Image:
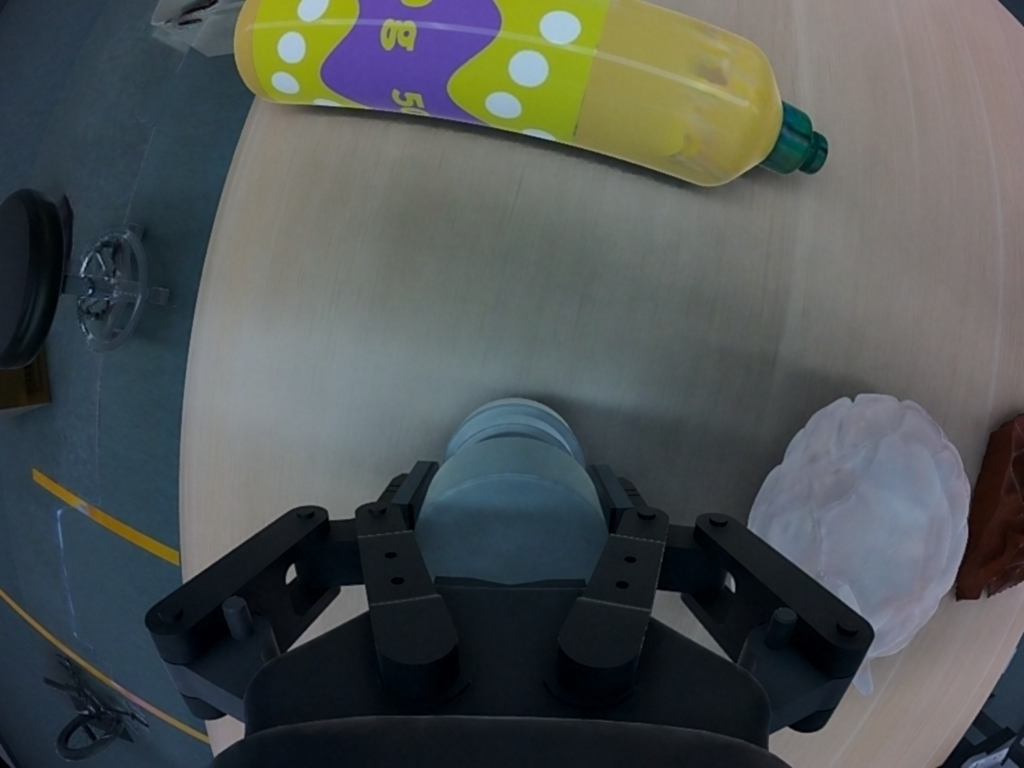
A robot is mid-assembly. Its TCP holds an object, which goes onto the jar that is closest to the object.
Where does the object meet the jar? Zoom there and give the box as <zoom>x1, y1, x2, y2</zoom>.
<zoom>340, 340, 630, 630</zoom>
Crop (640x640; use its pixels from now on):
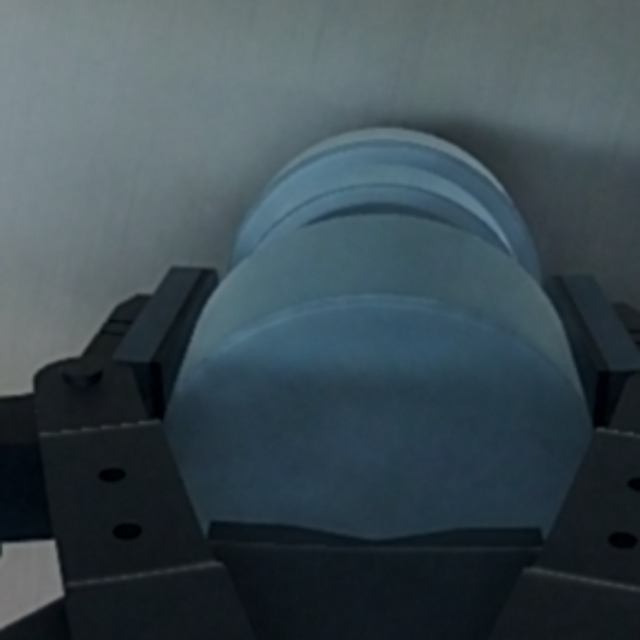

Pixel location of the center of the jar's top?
(380, 333)

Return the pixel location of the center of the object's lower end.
(379, 389)

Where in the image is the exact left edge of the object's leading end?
(188, 377)

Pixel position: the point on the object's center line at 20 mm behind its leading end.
(377, 477)

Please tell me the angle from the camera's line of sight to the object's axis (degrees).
33°

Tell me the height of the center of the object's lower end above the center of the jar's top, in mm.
6.8 mm

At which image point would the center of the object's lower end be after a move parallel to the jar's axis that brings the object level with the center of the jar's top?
(380, 372)

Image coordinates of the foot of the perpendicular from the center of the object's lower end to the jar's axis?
(379, 348)

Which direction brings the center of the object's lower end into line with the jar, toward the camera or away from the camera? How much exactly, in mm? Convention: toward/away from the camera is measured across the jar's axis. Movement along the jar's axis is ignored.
Toward, 6.0 mm

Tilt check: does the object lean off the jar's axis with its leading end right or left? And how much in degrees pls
Left, 1°

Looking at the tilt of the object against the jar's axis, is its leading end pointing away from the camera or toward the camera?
Toward
